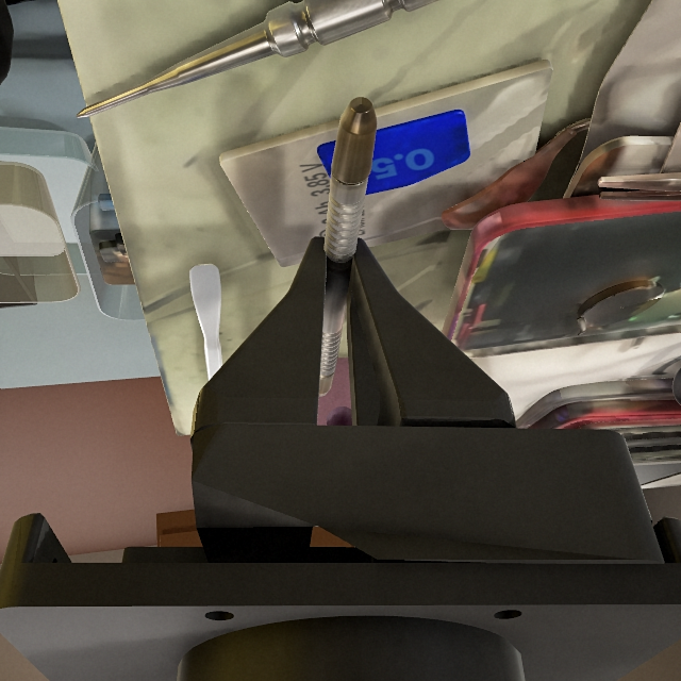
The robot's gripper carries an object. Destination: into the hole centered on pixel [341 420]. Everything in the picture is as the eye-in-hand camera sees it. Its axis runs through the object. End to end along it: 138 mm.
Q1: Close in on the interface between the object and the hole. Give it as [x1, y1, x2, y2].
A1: [250, 350, 390, 490]
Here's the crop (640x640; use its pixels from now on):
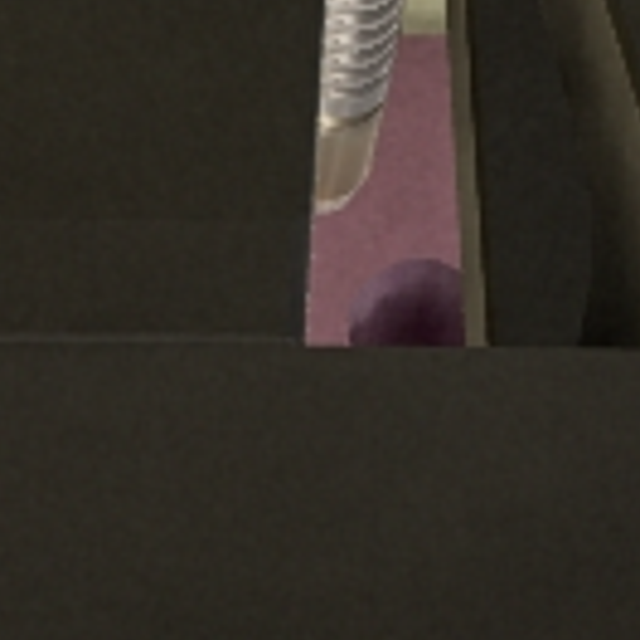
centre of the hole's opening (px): [418, 324]
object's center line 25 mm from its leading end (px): [338, 50]
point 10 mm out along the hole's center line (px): [427, 282]
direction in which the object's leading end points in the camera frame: [-0.08, 0.44, 0.90]
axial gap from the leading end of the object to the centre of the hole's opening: 18.4 mm
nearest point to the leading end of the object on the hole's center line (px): [435, 245]
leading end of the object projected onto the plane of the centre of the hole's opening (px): [310, 263]
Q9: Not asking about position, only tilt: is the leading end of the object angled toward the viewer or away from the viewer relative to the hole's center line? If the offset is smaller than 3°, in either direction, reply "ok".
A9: ok
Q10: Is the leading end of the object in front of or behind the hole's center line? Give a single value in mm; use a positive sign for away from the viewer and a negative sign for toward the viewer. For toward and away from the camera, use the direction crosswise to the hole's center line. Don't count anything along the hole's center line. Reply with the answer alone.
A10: +3.8
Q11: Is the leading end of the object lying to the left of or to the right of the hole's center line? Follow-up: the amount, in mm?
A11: left, 9.8 mm
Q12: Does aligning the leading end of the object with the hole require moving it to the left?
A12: no
